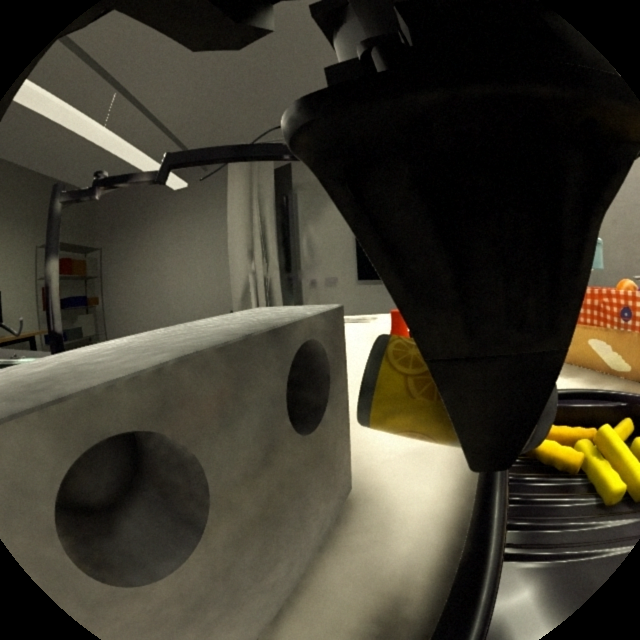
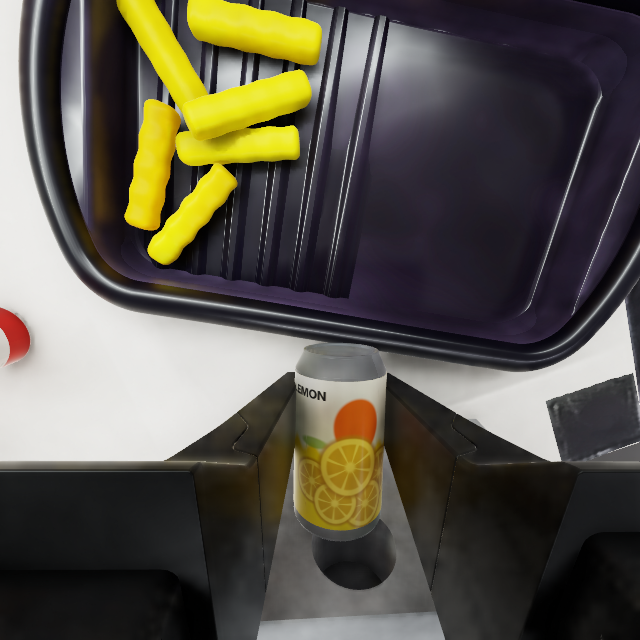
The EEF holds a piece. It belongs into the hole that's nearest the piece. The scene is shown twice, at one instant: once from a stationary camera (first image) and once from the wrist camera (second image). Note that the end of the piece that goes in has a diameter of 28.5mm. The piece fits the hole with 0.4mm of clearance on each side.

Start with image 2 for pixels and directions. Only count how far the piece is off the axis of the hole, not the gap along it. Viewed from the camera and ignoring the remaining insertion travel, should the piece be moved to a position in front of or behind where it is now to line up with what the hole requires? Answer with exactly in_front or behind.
behind

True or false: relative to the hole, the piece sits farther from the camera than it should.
False

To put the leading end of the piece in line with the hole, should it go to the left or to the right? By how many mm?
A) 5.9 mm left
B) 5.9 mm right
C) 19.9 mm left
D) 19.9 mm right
B

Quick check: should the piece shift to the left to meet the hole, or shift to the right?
It should shift to the right.

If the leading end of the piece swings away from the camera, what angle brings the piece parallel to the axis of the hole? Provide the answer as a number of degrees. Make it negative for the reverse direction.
10

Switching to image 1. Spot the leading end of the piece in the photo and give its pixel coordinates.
(371, 379)

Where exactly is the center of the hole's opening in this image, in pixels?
(311, 387)

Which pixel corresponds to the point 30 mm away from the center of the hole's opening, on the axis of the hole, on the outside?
(413, 395)

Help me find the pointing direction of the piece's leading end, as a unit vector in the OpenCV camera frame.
[-0.90, -0.16, 0.40]

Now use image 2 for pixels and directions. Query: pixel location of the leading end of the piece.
(336, 508)

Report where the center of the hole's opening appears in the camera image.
(353, 543)

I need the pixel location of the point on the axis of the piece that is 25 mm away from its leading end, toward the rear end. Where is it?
(338, 434)

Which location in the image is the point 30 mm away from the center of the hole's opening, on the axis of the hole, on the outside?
(356, 470)

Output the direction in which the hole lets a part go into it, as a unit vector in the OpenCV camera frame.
[-0.01, 0.97, 0.26]

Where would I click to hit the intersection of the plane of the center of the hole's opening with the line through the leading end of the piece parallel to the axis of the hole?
(335, 548)

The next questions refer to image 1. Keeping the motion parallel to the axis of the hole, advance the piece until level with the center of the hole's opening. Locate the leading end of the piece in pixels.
(319, 375)

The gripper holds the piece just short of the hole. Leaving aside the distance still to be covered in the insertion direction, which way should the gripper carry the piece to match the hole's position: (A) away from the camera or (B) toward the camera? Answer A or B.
B

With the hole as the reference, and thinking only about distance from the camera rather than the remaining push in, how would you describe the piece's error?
Further from the camera than the target

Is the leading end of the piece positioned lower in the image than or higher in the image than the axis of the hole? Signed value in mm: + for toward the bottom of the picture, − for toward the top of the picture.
-3.9
